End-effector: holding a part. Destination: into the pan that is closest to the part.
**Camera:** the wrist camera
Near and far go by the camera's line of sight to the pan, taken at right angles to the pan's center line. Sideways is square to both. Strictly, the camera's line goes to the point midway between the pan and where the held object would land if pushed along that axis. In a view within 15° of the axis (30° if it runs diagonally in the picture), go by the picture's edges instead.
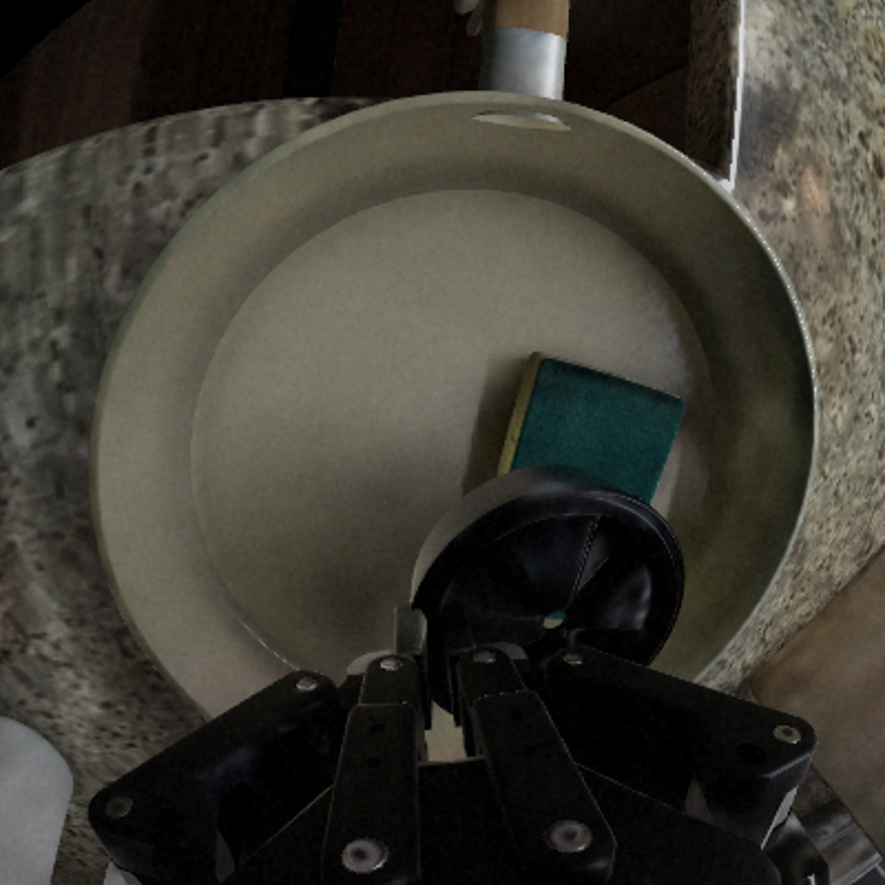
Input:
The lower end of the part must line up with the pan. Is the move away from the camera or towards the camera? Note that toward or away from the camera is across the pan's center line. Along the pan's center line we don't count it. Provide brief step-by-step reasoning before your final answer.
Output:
Leading end at (537, 581), pan at (511, 538)
Gap along the axis ≈ 5.0 mm
Pushed straight in, it lands at (532, 574)
Its miss has a component of 41.2 px away from the camera
Scale that way ≈ 2.33 px/mm
Offset = 41.2 / 2.33 = 17.7 mm
Answer: Towards
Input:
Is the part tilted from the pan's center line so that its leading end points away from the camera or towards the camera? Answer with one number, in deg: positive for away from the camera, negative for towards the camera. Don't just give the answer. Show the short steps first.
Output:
If it were straight, the part would be seen about 38° from end-on
It's seen about 33° from end-on
Its tail end leans 38 - 33 = 5° towards the camera, so its leading end points away from the camera
Answer: 5
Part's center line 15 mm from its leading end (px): (550, 602)
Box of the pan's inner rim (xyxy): [96, 106, 813, 788]
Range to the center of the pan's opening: 17.2 cm
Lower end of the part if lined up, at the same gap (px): (516, 545)
